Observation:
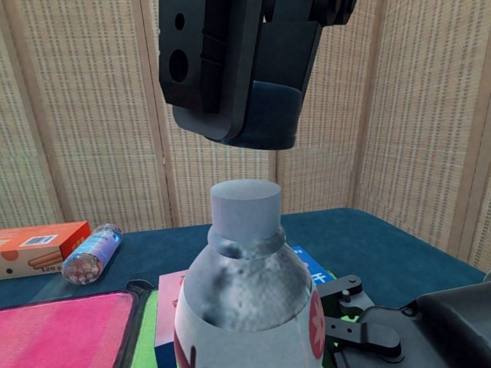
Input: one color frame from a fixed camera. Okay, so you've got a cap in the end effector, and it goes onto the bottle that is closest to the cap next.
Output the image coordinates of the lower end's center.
(248, 140)
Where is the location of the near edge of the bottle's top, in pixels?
(245, 199)
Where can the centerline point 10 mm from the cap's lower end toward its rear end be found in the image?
(252, 110)
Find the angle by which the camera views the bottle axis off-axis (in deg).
73
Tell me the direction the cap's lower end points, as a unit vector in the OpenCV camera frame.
[-0.12, 0.93, 0.35]
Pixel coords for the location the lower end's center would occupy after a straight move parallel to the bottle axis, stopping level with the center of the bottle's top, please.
(249, 188)
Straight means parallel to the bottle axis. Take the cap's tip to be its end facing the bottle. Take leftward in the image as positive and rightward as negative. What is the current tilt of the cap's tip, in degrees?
7°
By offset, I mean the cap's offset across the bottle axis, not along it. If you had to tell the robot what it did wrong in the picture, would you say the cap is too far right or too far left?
I'd say it's too far right.
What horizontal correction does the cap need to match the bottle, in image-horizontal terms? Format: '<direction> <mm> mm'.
left 1.3 mm
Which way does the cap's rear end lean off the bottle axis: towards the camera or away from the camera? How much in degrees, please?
5 deg towards
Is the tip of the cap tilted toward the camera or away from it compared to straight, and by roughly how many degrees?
Away from the camera, 5°
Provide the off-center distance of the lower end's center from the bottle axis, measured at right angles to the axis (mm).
1.8
